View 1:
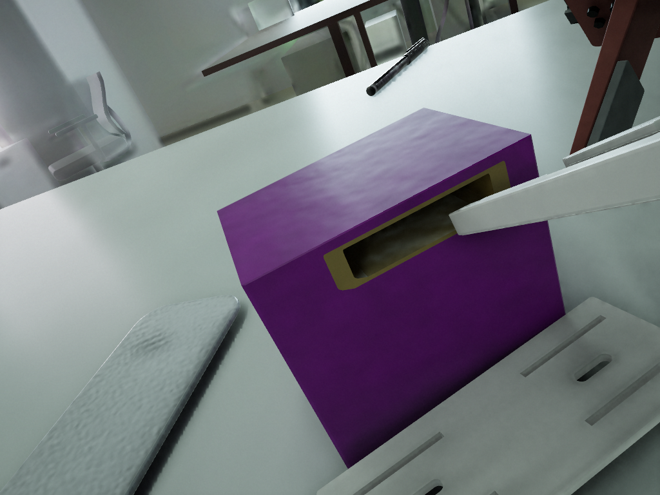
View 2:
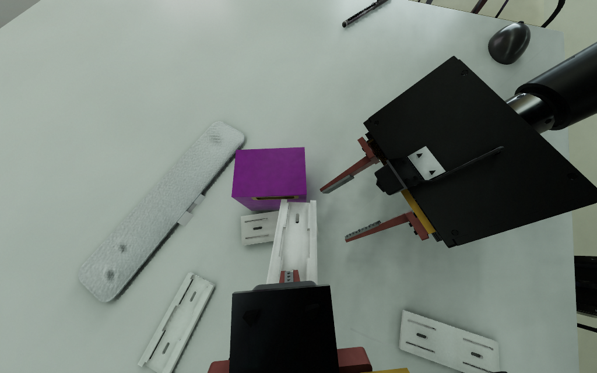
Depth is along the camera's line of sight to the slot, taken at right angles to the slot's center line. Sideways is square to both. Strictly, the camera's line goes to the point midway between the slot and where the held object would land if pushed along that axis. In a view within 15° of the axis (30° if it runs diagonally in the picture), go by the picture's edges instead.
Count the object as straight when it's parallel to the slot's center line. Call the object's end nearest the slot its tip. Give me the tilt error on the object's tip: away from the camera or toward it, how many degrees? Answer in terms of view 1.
Away from the camera, 25°

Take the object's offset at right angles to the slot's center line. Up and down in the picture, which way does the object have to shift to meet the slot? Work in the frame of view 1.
Down

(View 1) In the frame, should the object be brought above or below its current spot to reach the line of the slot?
Below

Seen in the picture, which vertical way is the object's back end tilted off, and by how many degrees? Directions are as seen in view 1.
Up, 14°

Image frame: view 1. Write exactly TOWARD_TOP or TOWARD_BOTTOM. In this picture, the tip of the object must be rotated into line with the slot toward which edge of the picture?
TOWARD_TOP

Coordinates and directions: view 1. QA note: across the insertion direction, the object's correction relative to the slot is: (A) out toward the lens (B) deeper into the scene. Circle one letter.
A
